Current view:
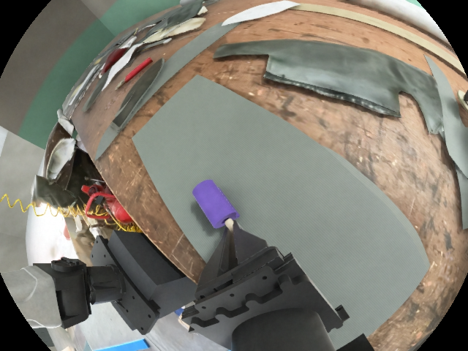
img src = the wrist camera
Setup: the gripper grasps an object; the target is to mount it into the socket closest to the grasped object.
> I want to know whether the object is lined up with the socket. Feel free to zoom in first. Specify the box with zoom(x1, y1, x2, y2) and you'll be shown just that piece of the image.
zoom(180, 170, 280, 270)
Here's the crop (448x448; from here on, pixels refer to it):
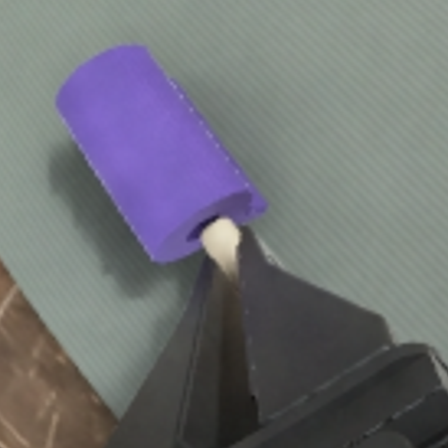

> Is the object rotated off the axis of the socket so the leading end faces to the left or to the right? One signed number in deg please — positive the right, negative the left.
+1

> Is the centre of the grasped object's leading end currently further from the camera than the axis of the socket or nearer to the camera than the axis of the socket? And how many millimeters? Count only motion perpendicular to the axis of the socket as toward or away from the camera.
Hard to tell from this view: somewhere between 5.0 mm nearer and 6.0 mm further. I'd look again from closer, or from another side.

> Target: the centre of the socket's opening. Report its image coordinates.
(204, 228)

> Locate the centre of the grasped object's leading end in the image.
(212, 225)

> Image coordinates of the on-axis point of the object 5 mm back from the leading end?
(224, 243)

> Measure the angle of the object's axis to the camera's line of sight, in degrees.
75°

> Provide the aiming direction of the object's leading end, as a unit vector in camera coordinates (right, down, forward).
[-0.56, -0.71, 0.43]

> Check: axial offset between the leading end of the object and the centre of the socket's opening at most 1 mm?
yes

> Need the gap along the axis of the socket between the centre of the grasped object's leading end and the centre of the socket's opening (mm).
0.6 mm

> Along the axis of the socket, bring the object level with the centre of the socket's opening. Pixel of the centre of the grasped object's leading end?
(210, 223)
